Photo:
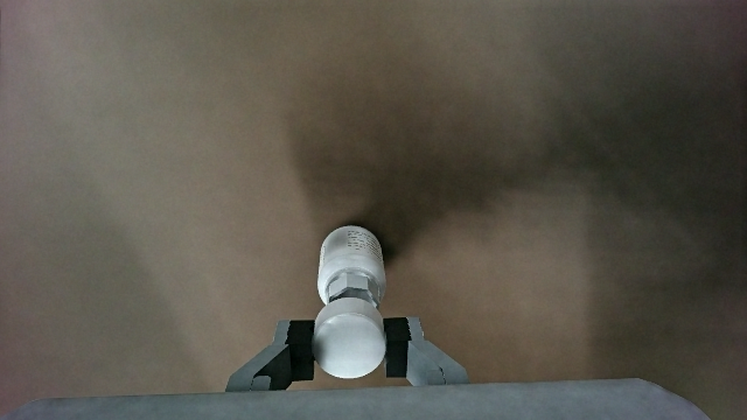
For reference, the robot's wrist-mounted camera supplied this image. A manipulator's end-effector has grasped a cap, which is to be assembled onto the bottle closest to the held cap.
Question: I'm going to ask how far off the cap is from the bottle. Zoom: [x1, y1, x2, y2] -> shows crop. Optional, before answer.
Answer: [310, 280, 430, 400]
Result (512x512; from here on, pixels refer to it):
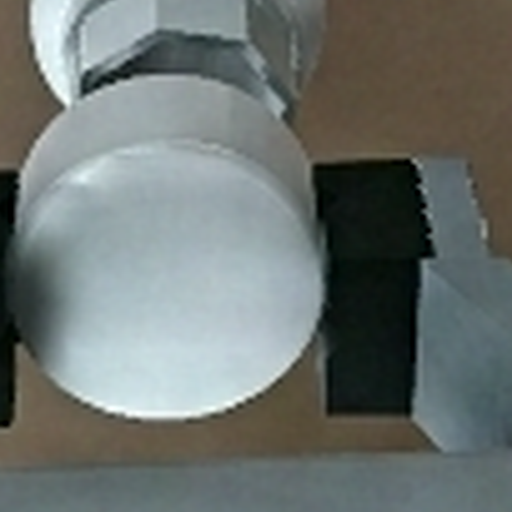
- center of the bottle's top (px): (182, 125)
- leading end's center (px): (167, 205)
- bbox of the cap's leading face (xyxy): [16, 72, 315, 333]
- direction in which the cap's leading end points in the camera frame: [-0.05, -0.29, 0.96]
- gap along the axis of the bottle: 10 mm
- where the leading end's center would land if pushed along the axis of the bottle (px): (166, 141)
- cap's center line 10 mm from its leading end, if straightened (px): (168, 274)
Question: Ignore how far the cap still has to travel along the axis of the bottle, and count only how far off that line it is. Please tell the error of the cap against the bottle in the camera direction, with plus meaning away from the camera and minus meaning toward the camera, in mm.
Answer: +2 mm
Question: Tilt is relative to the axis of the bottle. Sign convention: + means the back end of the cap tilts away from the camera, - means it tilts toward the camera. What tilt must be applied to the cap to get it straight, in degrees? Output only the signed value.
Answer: +7
